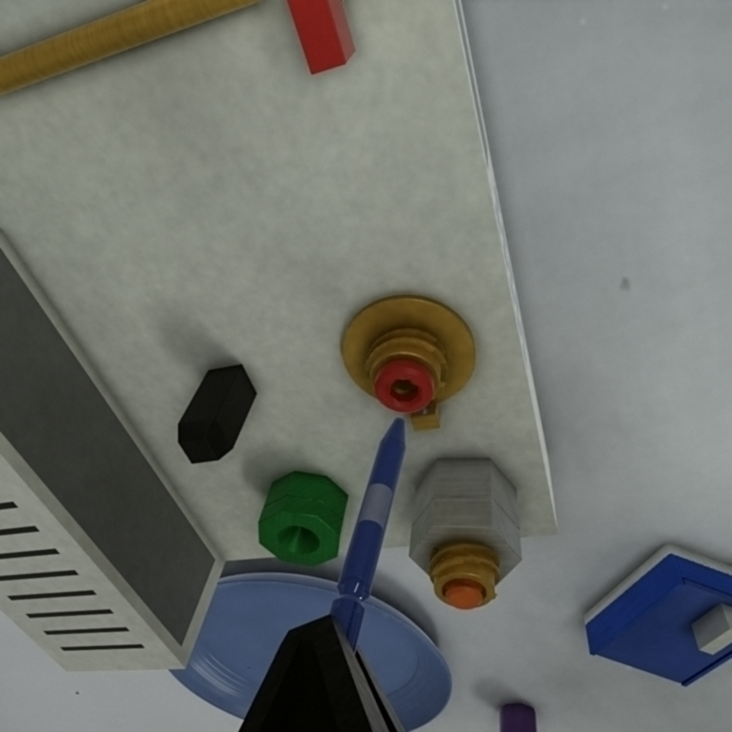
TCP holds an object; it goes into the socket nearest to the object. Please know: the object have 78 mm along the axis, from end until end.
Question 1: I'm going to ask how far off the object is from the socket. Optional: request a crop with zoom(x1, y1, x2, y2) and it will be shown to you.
zoom(310, 340, 470, 500)
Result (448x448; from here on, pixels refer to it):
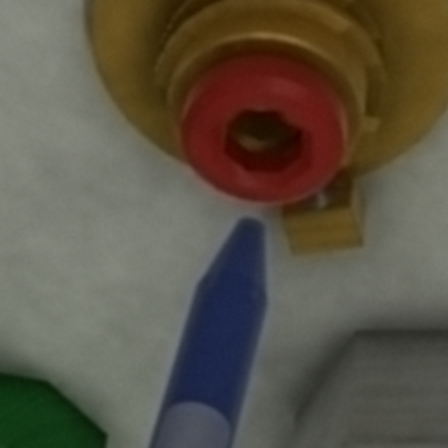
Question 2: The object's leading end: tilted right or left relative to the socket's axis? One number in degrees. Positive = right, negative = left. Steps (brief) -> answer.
Leading end at (250, 228)
20 mm back along its center line: (213, 364)
If it were straight, that would be at (231, 365)
The difference has a component of 17.9 px left
At about 10.28 px/mm, that's 17.9 / 10.28 = 1.7 mm
Its tail end leans asin(1.7 / 20) = 5° that way, so its leading end points right
So: 5
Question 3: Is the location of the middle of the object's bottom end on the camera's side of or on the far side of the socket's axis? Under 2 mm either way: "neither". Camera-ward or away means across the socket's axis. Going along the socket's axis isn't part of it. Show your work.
Leading end at (250, 228), socket at (261, 148)
Gap along the axis ≈ 8.3 mm
Pushed straight in, it lands at (257, 177)
Its miss has a component of 29.3 px away from the camera
Scale that way ≈ 7.03 px/mm
Offset = 29.3 / 7.03 = 4.2 mm
So: Far side
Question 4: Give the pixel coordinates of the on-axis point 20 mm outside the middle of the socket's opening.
(243, 275)
